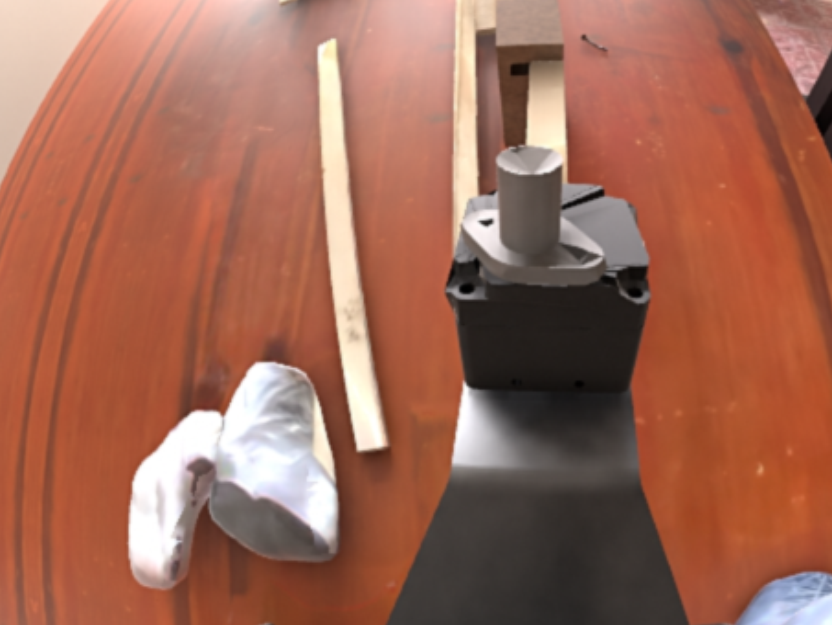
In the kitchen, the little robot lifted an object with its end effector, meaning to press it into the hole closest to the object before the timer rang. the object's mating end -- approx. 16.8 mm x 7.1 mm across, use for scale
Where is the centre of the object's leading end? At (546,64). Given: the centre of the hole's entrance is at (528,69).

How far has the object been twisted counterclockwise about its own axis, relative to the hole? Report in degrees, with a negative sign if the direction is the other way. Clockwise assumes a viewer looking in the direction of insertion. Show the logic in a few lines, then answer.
Across its leading end, its midline runs from (530,64) to (563,64)
Matched to the hole, that would run from (530,64) to (563,65)
So it's rolled about 2° counterclockwise
=> +2
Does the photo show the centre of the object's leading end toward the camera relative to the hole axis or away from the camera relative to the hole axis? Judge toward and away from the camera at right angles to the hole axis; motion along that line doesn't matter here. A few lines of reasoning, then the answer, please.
Leading end at (546,64), hole at (528,69)
Gap along the axis ≈ 0.3 mm
Pushed straight in, it lands at (546,64)
Its miss has a component of 3.8 px toward the camera
Scale that way ≈ 1.48 px/mm
Offset = 3.8 / 1.48 = 2.6 mm
=> Toward
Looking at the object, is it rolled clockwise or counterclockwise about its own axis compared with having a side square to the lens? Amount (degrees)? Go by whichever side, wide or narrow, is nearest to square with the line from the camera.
2° counterclockwise
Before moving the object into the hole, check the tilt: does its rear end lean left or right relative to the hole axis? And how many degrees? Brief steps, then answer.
Leading end at (546,64)
50 mm back along its center line: (546,138)
If it were straight, that would be at (553,138)
The difference has a component of 7.1 px left
At about 2.32 px/mm, that's 7.1 / 2.32 = 3.1 mm
Its rear end leans asin(3.1 / 50) = 4° that way, so its leading end points right
=> 4° left
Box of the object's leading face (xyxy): [529, 59, 563, 69]
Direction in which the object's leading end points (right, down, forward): [0.03, -0.94, 0.34]
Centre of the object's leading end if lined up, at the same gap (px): (528,69)
